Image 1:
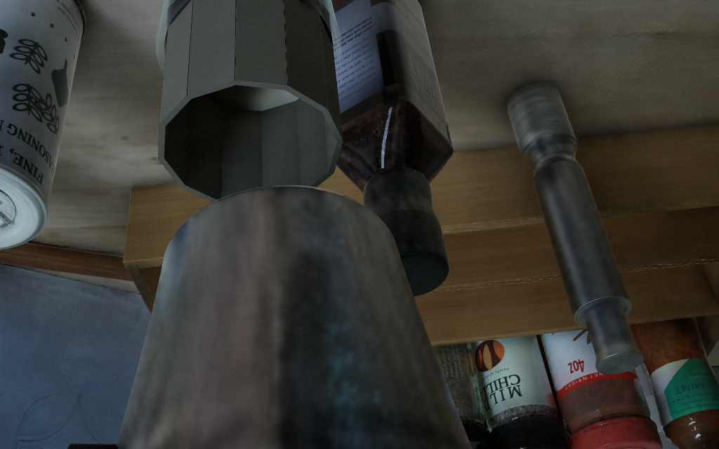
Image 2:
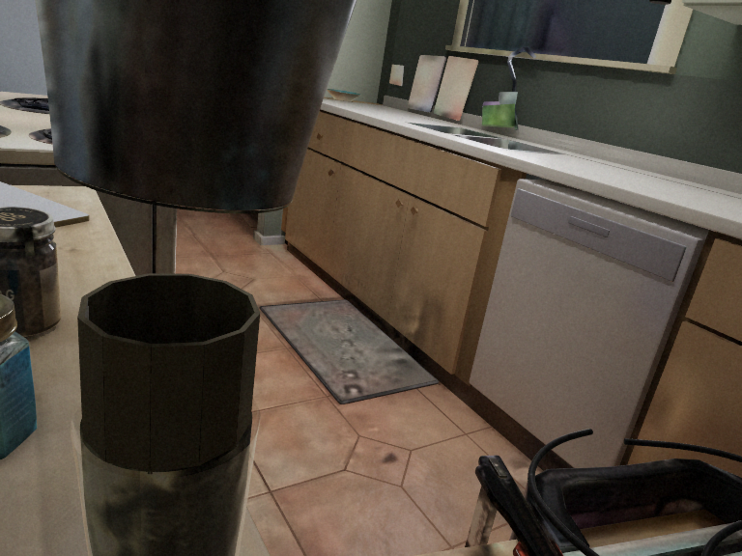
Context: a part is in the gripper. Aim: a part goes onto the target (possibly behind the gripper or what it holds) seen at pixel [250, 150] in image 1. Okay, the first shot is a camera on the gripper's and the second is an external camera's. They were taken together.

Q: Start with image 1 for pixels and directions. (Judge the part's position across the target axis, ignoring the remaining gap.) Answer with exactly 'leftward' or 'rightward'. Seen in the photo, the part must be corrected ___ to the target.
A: leftward
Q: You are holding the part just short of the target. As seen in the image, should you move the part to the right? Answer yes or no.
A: No
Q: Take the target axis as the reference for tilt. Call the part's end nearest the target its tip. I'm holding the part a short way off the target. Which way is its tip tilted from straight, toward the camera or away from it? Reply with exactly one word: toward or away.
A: away
